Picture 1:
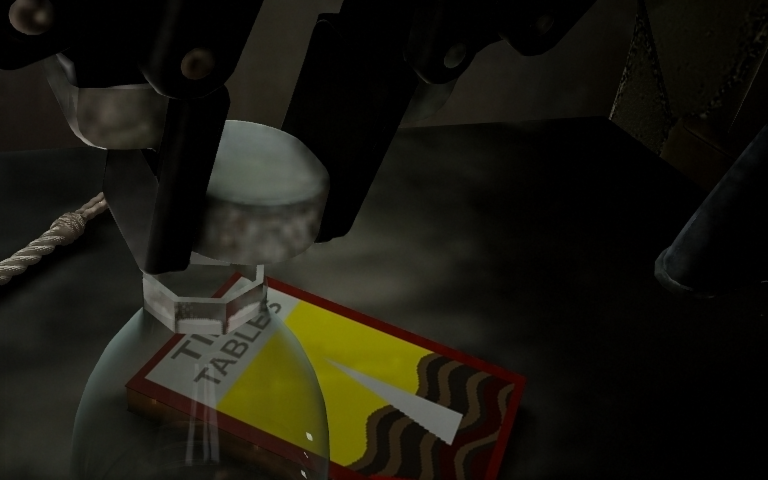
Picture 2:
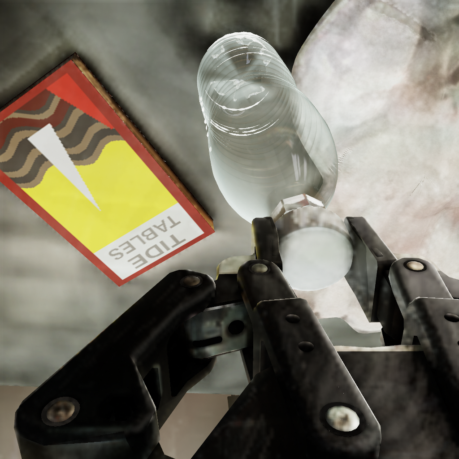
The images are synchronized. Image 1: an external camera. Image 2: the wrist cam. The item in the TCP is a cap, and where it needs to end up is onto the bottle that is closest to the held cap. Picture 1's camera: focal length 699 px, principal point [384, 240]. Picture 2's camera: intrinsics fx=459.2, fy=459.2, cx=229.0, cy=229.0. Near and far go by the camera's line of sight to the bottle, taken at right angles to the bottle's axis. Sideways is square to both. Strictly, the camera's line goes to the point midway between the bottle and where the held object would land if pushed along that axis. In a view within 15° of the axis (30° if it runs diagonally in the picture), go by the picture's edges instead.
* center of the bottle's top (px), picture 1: [206, 263]
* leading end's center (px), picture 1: [239, 214]
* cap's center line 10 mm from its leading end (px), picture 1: [247, 168]
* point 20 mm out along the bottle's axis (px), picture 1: [207, 179]
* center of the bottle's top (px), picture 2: [302, 230]
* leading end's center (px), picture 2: [306, 240]
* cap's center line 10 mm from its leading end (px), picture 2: [311, 257]
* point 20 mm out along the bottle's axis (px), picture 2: [314, 262]
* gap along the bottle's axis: 16.2 mm
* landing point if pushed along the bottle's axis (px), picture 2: [296, 215]
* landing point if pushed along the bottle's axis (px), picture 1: [236, 281]

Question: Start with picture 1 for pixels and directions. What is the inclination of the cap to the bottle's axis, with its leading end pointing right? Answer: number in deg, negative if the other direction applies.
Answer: -6

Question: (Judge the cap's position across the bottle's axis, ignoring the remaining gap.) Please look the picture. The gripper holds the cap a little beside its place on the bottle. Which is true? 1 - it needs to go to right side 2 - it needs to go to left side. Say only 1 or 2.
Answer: 2

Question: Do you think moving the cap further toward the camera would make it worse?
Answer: Yes

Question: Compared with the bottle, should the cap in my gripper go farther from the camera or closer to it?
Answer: It should go farther from the camera.
